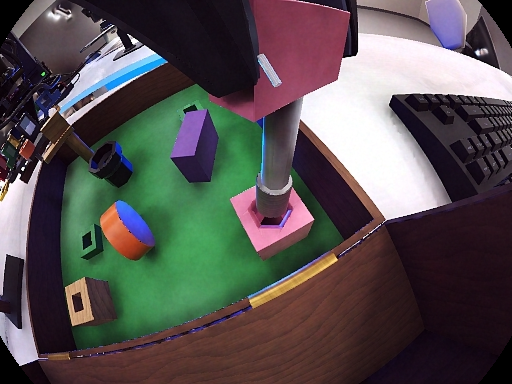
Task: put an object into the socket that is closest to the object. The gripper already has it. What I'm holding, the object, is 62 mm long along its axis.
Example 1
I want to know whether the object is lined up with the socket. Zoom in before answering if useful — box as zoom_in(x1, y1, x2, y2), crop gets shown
zoom_in(200, 80, 390, 270)
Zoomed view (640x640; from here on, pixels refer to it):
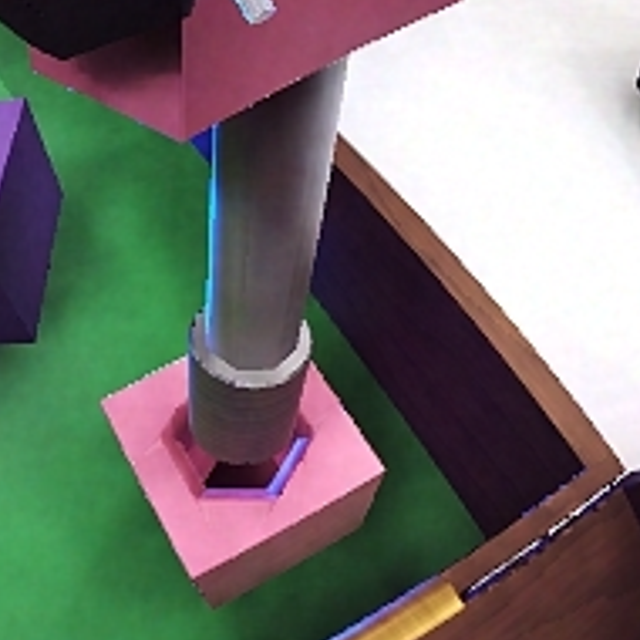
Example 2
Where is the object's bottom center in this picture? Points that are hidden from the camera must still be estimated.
(241, 420)
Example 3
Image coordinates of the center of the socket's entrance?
(236, 434)
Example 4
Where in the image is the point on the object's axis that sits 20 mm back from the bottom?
(256, 289)
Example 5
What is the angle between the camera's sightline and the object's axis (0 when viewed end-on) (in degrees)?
33.7
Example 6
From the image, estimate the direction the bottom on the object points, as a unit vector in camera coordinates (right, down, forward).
[0.00, 0.60, 0.80]
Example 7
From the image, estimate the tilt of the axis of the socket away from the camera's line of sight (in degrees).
22.8
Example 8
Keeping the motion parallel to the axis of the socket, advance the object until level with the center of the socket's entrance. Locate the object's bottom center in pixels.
(245, 450)
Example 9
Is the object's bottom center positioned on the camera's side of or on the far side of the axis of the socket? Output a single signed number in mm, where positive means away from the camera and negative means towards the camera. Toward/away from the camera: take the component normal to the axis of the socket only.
-2.2
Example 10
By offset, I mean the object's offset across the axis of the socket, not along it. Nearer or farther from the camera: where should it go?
farther
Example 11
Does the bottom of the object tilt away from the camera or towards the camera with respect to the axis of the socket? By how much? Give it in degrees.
8.8° towards
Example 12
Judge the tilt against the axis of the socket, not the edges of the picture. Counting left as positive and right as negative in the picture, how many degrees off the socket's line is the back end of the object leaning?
-8.1°
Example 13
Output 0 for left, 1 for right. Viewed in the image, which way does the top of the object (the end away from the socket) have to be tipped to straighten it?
0
